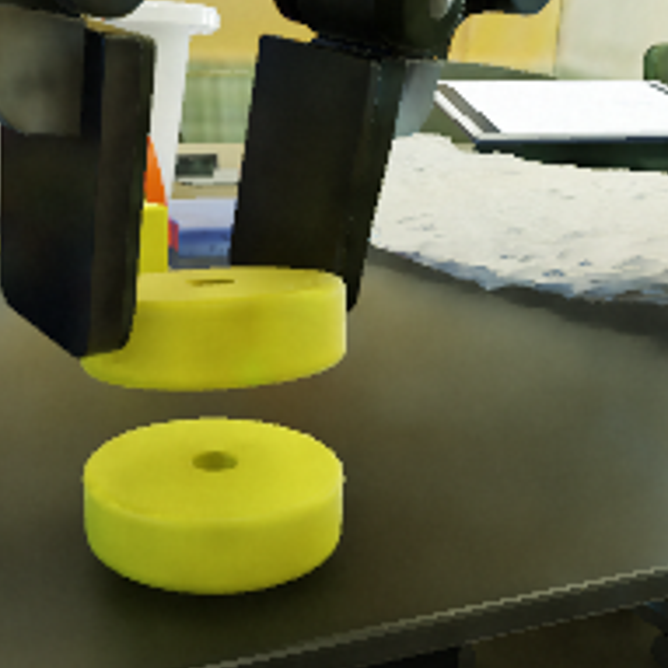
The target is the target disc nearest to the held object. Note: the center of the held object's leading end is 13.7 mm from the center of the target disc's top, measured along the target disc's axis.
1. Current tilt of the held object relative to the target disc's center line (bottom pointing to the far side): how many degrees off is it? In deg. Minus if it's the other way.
-4
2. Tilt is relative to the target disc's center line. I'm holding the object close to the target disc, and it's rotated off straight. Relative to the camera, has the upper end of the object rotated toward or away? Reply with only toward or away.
away
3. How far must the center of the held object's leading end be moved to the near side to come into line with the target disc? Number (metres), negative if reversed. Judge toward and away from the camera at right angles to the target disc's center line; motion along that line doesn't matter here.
+0.003
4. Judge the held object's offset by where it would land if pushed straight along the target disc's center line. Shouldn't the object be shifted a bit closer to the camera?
Yes
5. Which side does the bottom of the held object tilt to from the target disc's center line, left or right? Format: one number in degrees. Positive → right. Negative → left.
+3
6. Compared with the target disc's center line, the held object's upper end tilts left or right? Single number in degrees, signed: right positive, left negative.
-3
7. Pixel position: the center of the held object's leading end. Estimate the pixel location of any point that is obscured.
(214, 360)
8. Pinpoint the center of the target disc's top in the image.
(214, 460)
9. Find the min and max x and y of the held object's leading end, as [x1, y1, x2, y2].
[82, 335, 345, 393]
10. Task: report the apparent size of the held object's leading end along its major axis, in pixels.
264
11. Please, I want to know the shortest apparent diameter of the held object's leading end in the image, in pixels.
56
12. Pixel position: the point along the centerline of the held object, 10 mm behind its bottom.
(210, 288)
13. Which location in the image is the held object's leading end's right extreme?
(345, 353)
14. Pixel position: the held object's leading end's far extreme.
(215, 336)
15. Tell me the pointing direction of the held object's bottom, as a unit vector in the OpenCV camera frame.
[0.04, 0.97, 0.25]
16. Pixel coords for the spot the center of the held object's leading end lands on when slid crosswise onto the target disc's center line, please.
(214, 366)
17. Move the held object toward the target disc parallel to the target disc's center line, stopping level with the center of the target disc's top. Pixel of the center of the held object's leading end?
(214, 452)
